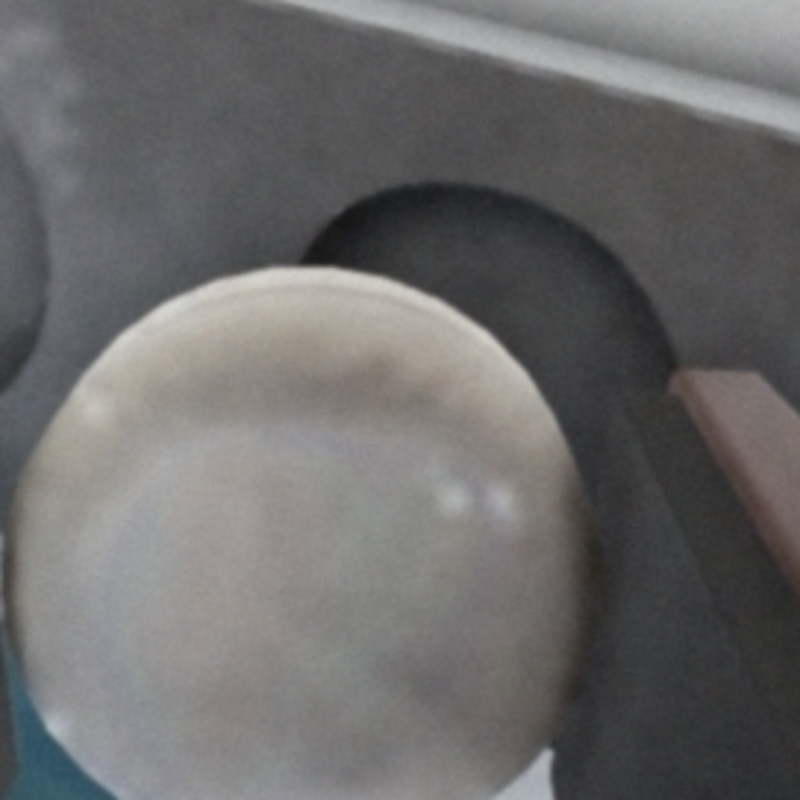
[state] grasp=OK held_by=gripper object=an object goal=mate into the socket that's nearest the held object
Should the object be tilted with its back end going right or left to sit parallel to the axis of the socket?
Left
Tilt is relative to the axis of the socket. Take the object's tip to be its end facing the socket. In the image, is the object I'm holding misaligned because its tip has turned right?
No
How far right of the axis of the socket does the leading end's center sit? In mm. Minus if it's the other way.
-0.4
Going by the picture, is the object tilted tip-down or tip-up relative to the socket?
tip-down
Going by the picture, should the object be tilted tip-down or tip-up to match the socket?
tip-up
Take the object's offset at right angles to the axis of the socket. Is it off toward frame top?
Yes
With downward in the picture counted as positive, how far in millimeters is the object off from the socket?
-3.1 mm
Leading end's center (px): [306, 534]
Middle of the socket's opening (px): [446, 418]
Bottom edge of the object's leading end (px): [306, 761]
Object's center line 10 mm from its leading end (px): [300, 605]
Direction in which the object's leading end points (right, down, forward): [0.03, -0.40, 0.91]
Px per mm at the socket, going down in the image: 11.7
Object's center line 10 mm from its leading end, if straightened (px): [236, 612]
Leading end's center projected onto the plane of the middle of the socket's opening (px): [444, 381]
